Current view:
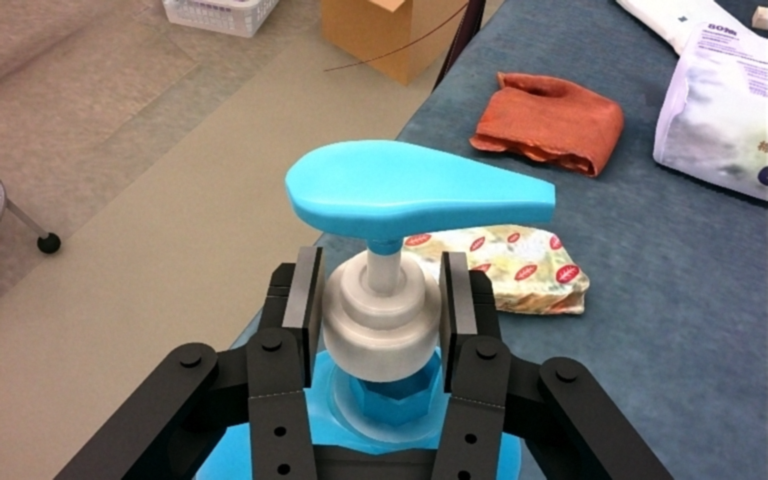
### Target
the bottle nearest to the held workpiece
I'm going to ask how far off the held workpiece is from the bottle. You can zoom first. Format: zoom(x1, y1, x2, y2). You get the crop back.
zoom(210, 70, 540, 400)
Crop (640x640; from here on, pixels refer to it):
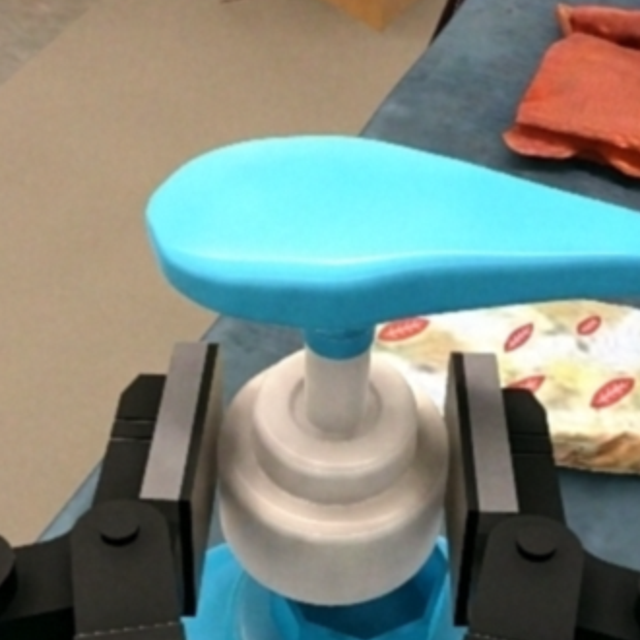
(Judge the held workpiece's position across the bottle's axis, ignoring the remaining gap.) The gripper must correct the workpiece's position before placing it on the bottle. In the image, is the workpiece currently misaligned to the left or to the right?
To the left
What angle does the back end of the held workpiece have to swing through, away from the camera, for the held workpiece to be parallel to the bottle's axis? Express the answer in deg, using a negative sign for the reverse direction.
0
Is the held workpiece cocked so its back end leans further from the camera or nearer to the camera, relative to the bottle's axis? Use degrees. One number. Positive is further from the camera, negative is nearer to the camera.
0
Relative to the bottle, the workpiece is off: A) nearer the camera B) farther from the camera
B
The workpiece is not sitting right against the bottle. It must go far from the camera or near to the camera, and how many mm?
Near to the camera, by 1.9 mm.
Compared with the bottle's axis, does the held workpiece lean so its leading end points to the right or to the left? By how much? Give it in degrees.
1° right
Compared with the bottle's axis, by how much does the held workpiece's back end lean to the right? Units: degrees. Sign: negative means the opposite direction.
-1
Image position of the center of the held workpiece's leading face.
(331, 506)
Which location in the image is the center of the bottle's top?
(360, 567)
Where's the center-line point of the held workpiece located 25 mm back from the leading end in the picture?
(335, 412)
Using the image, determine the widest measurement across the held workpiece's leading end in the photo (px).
222
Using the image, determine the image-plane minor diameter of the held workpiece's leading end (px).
187
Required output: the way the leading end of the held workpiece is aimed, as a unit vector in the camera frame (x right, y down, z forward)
[-0.03, 0.65, 0.76]
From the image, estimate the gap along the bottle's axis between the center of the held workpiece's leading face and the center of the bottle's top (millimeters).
14.8
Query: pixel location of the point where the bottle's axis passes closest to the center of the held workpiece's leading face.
(365, 519)
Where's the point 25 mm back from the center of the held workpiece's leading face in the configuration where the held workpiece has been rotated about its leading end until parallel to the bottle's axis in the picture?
(337, 411)
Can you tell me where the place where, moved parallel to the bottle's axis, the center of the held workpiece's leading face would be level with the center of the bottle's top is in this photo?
(328, 554)
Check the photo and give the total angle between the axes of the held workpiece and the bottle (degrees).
1
